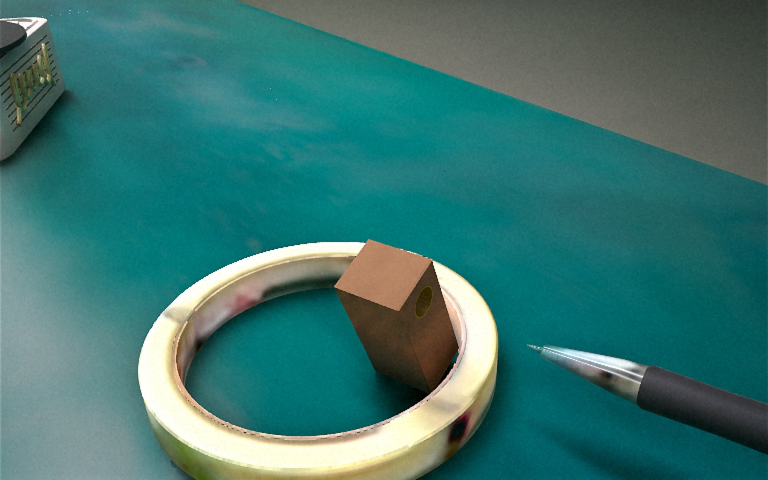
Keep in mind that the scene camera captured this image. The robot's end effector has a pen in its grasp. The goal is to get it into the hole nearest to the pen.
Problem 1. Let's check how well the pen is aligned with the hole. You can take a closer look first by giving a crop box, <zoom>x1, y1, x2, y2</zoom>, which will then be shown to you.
<zoom>340, 150, 670, 480</zoom>
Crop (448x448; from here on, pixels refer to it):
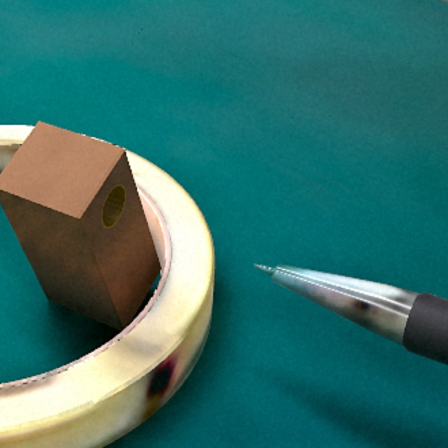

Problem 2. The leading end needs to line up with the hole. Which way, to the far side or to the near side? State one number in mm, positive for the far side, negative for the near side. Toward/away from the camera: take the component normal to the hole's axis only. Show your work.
Leading end at (254,265), hole at (113,206)
Gap along the axis ≈ 24.3 mm
Pushed straight in, it lands at (130,220)
Its miss has a component of 20.7 px to the far side
Scale that way ≈ 2.38 px/mm
Offset = 20.7 / 2.38 = 8.7 mm
Final answer: -8.7

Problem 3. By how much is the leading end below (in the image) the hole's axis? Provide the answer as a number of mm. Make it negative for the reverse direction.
1.2

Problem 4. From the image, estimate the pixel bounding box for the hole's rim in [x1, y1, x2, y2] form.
[102, 185, 124, 226]

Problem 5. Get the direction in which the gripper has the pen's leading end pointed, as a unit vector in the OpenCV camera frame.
[-0.82, -0.25, 0.51]
